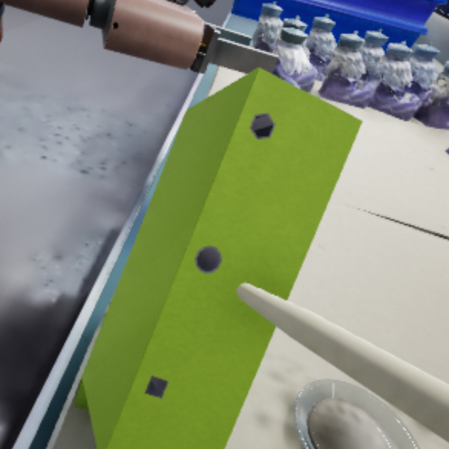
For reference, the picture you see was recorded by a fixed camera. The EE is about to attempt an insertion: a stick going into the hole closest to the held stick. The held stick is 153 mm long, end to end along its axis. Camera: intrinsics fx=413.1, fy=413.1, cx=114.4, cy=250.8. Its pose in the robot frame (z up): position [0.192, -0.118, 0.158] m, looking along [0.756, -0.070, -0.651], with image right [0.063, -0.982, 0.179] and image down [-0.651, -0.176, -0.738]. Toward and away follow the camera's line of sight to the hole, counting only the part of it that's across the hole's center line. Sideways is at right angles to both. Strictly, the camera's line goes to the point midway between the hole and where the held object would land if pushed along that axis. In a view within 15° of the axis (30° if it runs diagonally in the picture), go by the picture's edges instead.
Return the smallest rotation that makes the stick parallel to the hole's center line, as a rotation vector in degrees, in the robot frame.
[-1, 3, -1]
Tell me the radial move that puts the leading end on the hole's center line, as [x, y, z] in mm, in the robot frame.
[1.8, 0.6, 2.7]
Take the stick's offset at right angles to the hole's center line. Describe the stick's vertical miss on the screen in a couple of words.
Too far down
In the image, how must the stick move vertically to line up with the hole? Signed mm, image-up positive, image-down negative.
+3 mm
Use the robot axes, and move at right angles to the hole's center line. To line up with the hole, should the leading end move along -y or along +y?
+y
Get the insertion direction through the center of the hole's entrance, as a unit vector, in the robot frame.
[0.82, 0.12, -0.57]
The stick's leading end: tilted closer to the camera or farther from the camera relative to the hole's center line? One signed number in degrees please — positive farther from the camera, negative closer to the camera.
-2
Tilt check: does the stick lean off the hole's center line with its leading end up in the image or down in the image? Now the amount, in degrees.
Up, 3 deg
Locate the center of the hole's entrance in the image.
[208, 259]
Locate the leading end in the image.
[243, 290]
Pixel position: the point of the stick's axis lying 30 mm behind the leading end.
[358, 359]
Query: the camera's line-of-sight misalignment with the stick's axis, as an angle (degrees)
32 deg
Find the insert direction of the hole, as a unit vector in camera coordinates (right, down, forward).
[-0.17, -0.13, 0.98]
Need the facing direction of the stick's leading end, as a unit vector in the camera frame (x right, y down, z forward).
[-0.18, -0.19, 0.97]
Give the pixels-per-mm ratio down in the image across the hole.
4.3
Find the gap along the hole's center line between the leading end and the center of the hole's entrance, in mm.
18 mm
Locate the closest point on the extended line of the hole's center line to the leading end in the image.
[244, 273]
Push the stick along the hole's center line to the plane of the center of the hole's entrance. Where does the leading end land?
[208, 273]
